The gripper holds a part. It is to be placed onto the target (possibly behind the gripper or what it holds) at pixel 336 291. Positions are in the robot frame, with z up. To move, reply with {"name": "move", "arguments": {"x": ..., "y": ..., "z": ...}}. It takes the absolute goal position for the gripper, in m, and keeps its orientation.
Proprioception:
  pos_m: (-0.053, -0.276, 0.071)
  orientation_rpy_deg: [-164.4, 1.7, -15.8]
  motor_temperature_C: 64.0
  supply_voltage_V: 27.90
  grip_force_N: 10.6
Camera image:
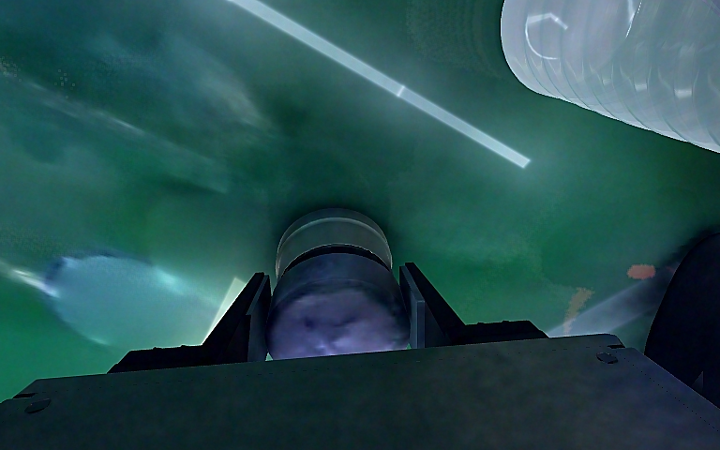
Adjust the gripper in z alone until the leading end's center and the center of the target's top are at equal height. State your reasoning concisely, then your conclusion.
Now at (-0.053, -0.276, 0.071)
Move by (0.000, 0.000, -0.008)
x: -0.053 + 0.000 = -0.053
y: -0.276 + 0.000 = -0.276
z: 0.071 - 0.008 = 0.063
=> {"name": "move", "arguments": {"x": -0.053, "y": -0.276, "z": 0.063}}
